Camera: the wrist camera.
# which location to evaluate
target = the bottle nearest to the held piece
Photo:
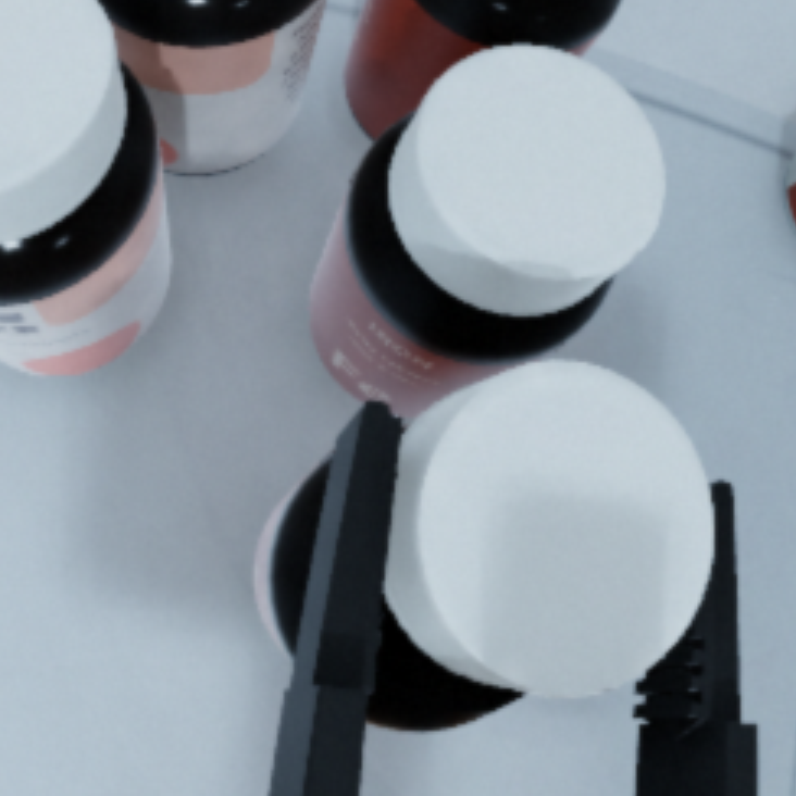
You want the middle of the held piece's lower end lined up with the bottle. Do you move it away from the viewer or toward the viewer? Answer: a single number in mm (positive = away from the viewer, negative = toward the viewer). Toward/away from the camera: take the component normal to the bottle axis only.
-7.9

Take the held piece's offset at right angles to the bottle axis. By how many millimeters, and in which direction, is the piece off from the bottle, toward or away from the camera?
7.9 mm away from the camera

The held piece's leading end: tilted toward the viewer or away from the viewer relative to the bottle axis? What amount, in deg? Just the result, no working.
toward, 5 degrees

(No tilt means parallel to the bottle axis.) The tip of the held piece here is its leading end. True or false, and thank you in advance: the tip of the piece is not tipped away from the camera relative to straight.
True
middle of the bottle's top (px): (468, 581)
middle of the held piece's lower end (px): (521, 532)
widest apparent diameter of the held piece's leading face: 307 px
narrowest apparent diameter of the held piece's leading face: 279 px
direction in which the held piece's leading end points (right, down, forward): [-0.44, 0.06, 0.90]
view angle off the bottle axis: 16 degrees
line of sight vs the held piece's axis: 24 degrees
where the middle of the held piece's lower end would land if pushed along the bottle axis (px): (514, 533)
